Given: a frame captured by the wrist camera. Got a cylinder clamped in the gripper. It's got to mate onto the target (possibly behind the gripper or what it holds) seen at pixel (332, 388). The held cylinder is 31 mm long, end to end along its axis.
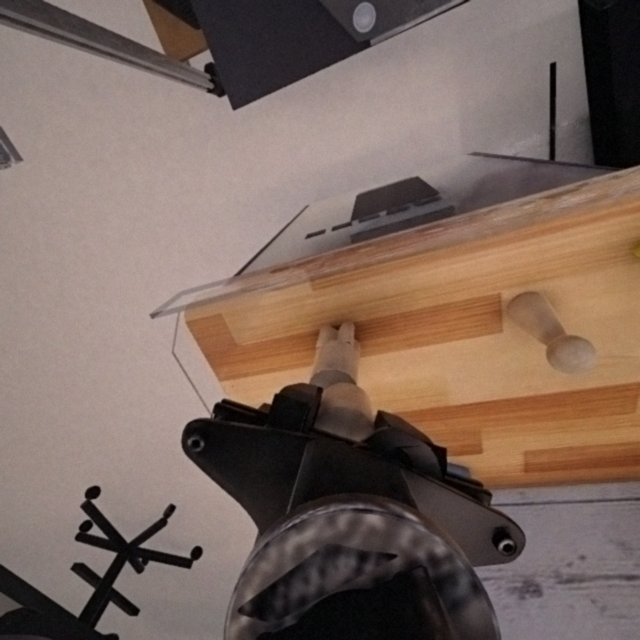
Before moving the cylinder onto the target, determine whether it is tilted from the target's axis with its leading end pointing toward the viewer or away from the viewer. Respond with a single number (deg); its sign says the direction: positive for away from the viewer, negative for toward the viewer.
19

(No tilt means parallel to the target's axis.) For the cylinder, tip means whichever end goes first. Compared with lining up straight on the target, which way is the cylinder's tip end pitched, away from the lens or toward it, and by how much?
Away from the lens, 19°

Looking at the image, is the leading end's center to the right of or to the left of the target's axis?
right
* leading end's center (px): (344, 407)
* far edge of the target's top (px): (330, 406)
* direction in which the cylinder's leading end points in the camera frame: [0.12, -0.17, 0.98]
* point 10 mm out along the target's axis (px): (330, 400)
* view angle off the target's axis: 42°

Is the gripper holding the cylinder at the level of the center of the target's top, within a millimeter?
no
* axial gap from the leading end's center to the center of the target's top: 13.4 mm
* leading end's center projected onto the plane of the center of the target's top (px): (346, 390)
